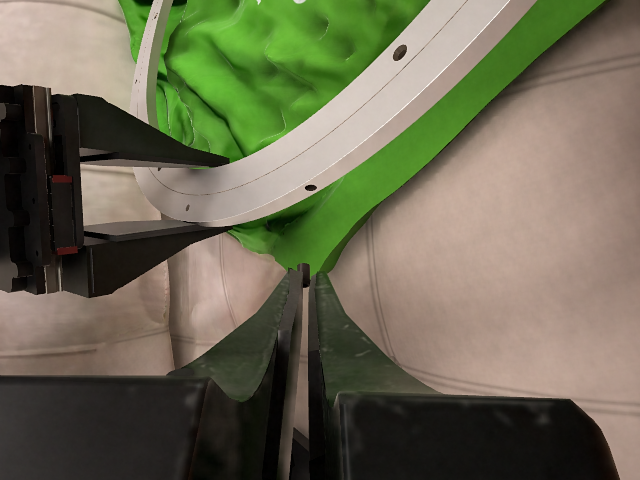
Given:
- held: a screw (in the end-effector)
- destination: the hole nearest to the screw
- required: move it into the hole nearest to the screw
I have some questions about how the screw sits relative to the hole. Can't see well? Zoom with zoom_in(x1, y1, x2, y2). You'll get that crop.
zoom_in(200, 110, 390, 300)
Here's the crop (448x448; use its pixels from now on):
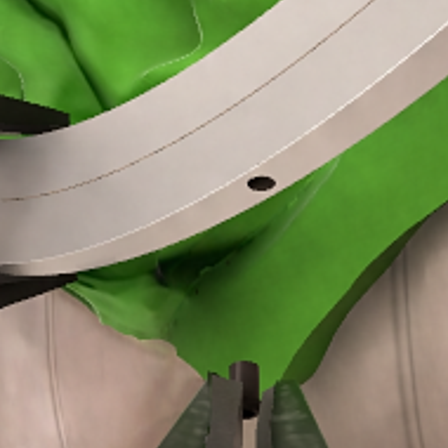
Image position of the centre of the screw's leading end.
[244, 367]
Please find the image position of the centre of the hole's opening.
[261, 183]
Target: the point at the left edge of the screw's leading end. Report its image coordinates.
[229, 367]
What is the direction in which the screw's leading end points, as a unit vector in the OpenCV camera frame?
[-0.03, -0.87, 0.49]
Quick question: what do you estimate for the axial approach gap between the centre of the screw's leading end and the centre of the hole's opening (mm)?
32.8 mm
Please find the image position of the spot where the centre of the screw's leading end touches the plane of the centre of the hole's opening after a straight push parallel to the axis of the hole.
[240, 168]
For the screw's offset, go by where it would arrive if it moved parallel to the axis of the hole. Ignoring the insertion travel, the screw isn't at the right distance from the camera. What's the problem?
It's too close to the camera.
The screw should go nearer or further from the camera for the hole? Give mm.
Further, 4.5 mm.
